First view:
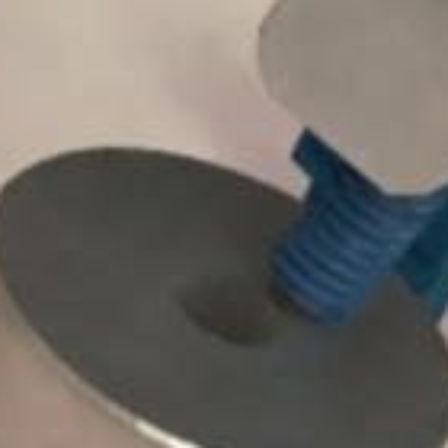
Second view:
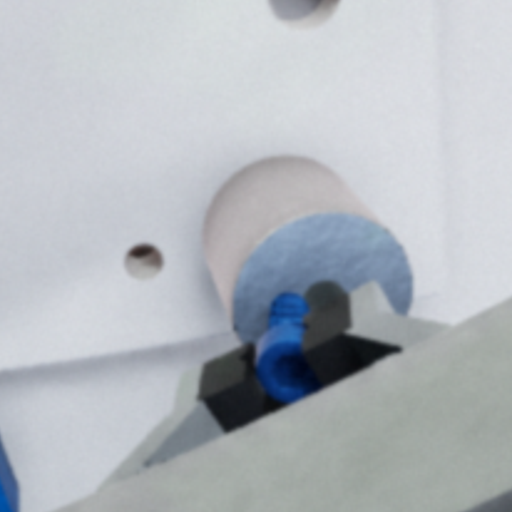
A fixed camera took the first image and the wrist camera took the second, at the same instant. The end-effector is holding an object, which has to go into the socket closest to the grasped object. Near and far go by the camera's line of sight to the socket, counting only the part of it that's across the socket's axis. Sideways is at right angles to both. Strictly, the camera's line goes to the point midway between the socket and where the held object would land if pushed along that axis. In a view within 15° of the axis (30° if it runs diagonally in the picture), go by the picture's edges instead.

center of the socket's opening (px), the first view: (228, 308)
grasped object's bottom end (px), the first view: (307, 286)
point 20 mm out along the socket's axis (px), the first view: (334, 103)
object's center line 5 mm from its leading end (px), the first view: (345, 239)
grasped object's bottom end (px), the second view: (289, 310)
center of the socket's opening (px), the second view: (324, 300)
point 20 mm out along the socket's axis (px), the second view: (353, 344)
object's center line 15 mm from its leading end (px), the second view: (290, 342)
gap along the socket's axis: 1 mm
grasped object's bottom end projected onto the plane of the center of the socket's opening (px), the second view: (288, 307)
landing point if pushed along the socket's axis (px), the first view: (301, 297)
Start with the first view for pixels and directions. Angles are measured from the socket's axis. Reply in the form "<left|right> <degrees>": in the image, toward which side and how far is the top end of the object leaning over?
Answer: right 10.2
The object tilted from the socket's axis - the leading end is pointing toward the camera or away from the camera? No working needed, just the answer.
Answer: toward
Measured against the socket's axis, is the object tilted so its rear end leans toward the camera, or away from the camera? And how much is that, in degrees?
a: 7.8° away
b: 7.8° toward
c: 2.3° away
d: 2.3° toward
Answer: a
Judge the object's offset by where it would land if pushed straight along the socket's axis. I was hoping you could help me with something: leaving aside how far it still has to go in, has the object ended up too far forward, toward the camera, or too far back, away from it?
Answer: back
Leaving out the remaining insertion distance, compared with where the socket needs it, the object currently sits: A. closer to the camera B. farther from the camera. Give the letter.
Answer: B
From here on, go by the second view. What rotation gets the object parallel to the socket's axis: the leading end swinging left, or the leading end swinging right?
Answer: left
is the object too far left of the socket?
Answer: yes
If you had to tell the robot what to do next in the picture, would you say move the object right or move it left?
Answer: I'd say move it right.
